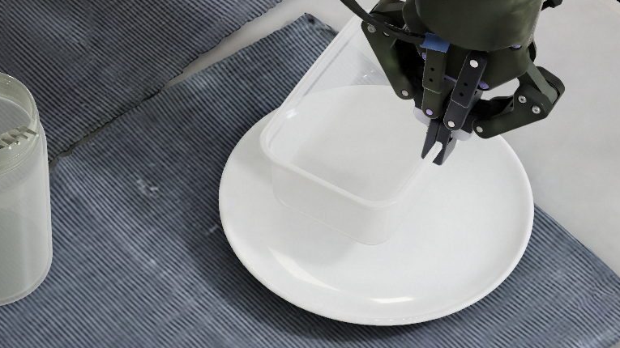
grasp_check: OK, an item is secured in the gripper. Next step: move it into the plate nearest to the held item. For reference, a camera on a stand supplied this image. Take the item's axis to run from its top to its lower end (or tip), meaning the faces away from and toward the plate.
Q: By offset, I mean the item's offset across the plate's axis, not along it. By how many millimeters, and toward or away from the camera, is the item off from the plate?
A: 27.4 mm away from the camera.

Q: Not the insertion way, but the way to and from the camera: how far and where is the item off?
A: 27.4 mm too far from the camera

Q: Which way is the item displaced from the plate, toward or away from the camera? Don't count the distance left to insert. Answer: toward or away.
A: away

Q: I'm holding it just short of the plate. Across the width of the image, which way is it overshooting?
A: To the left.

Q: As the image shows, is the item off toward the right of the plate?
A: No

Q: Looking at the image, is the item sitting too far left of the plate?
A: Yes

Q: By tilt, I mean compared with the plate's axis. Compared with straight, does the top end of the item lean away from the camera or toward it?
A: away

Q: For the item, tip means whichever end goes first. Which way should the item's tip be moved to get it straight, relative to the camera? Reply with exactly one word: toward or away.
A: away
